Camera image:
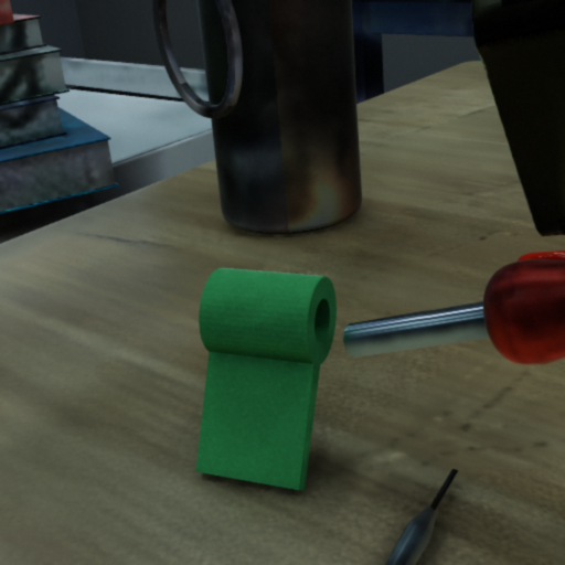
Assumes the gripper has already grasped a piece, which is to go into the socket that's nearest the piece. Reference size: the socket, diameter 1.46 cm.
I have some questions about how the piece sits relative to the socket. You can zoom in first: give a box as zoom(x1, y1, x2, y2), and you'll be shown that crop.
zoom(300, 200, 510, 410)
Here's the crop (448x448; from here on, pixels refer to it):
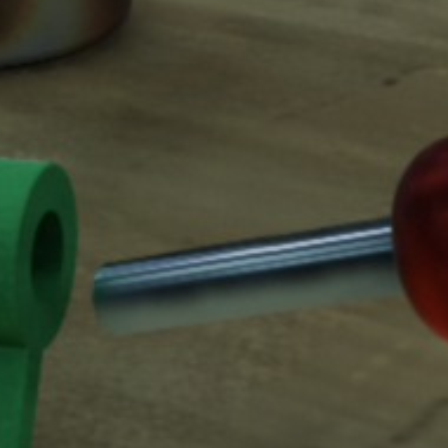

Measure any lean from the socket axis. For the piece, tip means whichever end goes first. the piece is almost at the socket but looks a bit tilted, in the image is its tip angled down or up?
its tip is angled down.

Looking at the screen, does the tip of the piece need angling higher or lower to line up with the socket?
Higher

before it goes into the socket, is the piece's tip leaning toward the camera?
no

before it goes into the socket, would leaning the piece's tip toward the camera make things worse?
no

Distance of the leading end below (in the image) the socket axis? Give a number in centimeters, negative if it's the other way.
+0.5

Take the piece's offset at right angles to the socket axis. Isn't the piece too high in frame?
No

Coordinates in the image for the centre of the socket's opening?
(47, 257)

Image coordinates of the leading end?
(110, 299)

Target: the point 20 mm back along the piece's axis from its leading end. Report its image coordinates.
(229, 280)

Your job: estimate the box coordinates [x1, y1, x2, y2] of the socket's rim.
[30, 210, 63, 305]

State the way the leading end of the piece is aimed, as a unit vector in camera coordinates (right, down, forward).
[-0.79, 0.17, 0.58]

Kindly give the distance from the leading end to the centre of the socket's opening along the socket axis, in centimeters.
1.0

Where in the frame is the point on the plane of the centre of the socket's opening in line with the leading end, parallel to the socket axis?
(44, 292)
